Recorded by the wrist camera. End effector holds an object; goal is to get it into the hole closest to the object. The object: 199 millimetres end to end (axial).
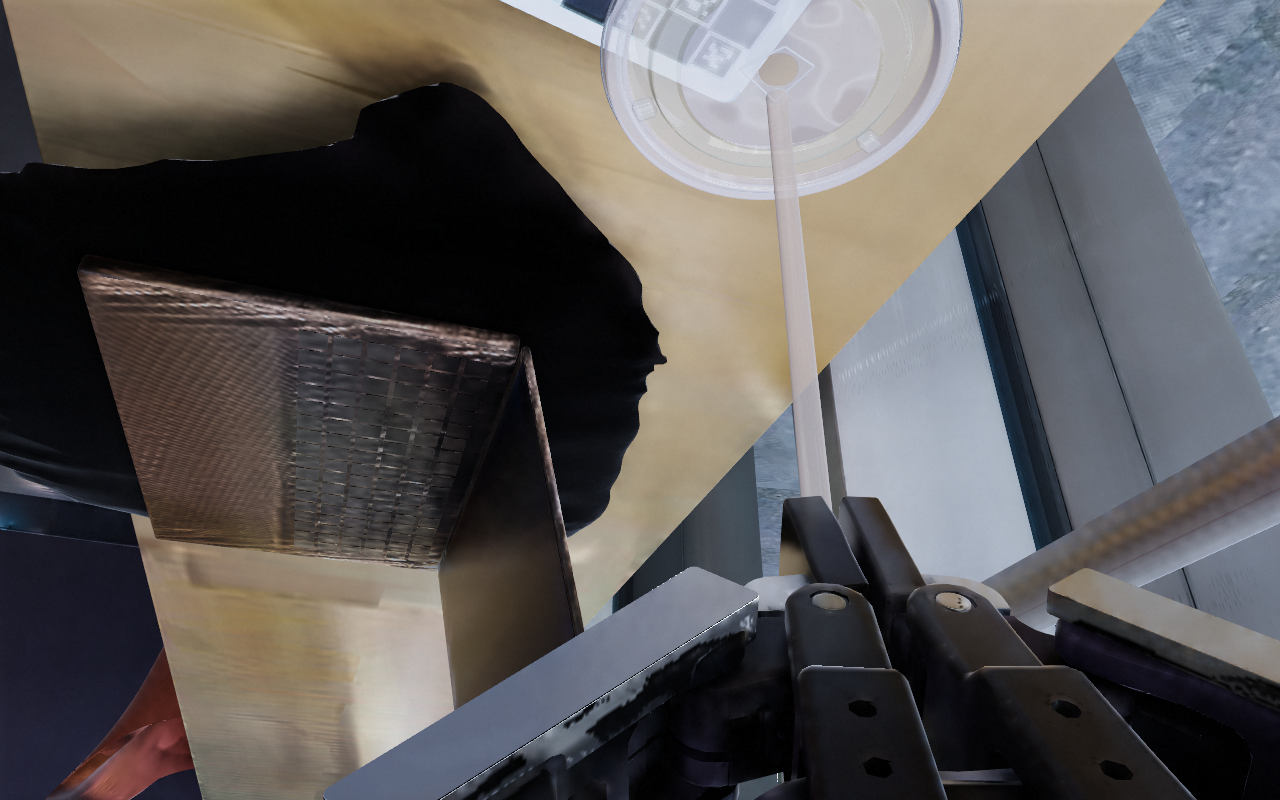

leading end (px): [776, 97]
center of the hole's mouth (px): [774, 75]
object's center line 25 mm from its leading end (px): [782, 159]
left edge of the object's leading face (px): [765, 99]
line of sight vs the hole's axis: 37°
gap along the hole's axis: 13.4 mm
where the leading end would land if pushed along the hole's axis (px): [772, 66]
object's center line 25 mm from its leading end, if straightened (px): [784, 159]

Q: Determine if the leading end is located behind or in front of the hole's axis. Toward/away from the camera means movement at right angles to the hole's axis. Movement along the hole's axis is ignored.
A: in front

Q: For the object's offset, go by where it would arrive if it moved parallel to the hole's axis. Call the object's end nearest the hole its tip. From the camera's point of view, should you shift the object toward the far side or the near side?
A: The far side

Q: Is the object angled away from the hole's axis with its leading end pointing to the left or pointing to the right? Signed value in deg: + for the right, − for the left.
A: 1

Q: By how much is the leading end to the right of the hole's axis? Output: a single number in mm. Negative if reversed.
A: -0.1

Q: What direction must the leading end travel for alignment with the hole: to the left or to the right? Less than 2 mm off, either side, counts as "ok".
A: ok
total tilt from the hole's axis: 1°
